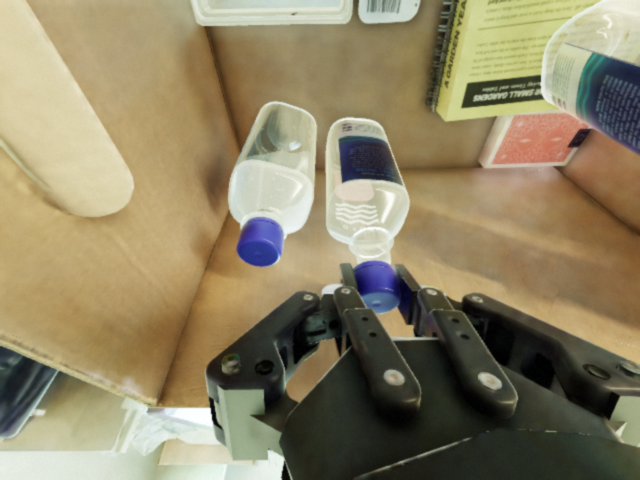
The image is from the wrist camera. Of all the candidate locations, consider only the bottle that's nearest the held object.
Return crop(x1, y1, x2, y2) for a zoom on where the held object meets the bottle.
crop(320, 220, 430, 330)
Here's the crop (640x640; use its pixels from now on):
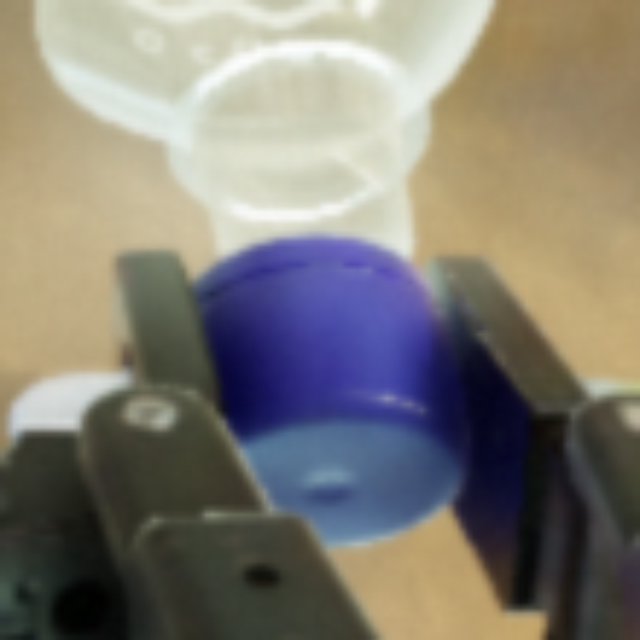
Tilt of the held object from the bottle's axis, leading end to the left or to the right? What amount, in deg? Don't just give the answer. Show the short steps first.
Leading end at x=301, y=312
20 mm back along its center line: x=326, y=471
If it were straight, that would be at x=326, y=473
The difference has a component of 0.1 px to the left
At about 10.0 px/mm, that's 0.1 / 10.0 = 0.0 mm
Its rear end leans asin(0.0 / 20) = 0° that way
Answer: 0 degrees
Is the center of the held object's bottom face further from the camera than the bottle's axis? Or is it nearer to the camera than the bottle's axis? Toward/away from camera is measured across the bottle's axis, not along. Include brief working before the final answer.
Leading end at x=301, y=312, bottle at x=316, y=251
Gap along the axis ≈ 13.3 mm
Pushed straight on, it lands at x=286, y=220
Its miss has a component of 35.0 px nearer to the camera
Scale that way ≈ 5.23 px/mm
Offset = 35.0 / 5.23 = 6.7 mm
Answer: nearer
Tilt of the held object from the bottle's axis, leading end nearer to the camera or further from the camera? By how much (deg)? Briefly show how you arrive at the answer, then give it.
Leading end at x=301, y=312
20 mm back along its center line: x=326, y=471
If it were straight, that would be at x=326, y=473
The difference has a component of 2.2 px nearer to the camera
At about 4.99 px/mm, that's 2.2 / 4.99 = 0.4 mm
Its rear end leans asin(0.4 / 20) = 1° that way, so its leading end points further from the camera
Answer: 1 degree further
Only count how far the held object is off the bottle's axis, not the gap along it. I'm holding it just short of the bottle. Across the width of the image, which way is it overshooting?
To the left.
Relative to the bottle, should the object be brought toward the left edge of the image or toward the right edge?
It should be brought toward the right edge.
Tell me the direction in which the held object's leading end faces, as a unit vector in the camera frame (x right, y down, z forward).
[0.02, -0.71, 0.70]
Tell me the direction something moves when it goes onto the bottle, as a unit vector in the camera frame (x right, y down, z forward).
[0.01, -0.73, 0.69]
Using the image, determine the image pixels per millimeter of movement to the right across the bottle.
8.5
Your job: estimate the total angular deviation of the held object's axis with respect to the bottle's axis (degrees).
1
